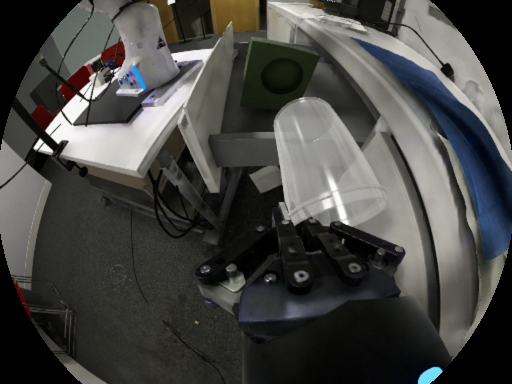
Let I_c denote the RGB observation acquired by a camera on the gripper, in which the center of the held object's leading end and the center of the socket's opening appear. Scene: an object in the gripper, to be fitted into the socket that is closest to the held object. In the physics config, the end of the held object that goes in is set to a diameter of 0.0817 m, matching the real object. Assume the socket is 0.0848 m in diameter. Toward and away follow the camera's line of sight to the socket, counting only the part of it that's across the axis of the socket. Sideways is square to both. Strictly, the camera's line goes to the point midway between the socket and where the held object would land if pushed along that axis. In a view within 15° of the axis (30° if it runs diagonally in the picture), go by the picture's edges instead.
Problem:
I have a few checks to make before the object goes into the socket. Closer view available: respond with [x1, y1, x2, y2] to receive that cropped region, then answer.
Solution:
[150, 20, 410, 280]
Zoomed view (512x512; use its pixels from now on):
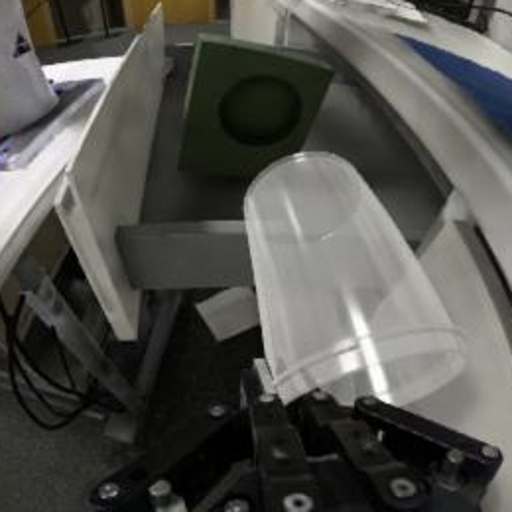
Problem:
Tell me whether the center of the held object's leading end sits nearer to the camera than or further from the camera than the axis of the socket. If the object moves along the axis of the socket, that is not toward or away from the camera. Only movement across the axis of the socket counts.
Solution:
Nearer
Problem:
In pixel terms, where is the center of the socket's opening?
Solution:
(261, 112)
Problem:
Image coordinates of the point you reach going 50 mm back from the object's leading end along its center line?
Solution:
(328, 260)
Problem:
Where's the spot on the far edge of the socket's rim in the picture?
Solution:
(276, 142)
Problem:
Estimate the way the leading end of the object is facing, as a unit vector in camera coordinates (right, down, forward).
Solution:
[-0.11, -0.88, 0.46]
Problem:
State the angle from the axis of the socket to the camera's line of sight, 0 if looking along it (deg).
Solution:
29°
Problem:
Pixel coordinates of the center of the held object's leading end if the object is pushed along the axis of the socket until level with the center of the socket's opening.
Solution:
(254, 98)
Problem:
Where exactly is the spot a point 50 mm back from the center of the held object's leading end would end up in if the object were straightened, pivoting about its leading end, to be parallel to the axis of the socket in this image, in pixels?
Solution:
(327, 260)
